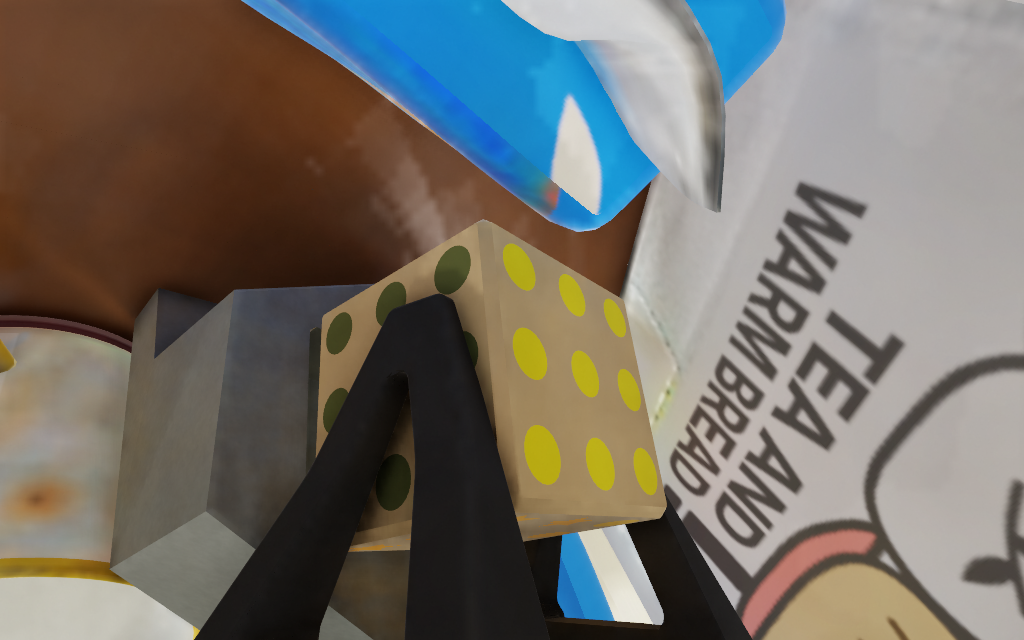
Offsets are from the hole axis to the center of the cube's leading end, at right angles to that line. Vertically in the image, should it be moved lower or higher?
Higher

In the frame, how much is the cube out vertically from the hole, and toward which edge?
3.1 mm, toward the bottom edge

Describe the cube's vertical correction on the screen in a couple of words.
Move it up

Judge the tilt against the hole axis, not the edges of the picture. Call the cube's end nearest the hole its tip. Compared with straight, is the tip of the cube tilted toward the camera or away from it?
The tip is tilted 8.1° away from the camera.

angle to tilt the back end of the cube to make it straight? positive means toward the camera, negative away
-8.1°

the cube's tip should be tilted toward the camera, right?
yes

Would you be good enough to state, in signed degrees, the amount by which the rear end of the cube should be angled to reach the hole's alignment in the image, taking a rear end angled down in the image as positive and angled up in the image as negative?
-6.4°

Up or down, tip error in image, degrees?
Up 6.4°

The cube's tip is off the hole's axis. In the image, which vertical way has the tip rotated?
Up

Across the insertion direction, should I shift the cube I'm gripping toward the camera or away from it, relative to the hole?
I should shift it away from the camera.

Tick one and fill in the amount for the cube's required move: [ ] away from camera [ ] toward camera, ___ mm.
Away from camera, 16.7 mm

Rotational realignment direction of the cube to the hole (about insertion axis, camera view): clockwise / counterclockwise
clockwise
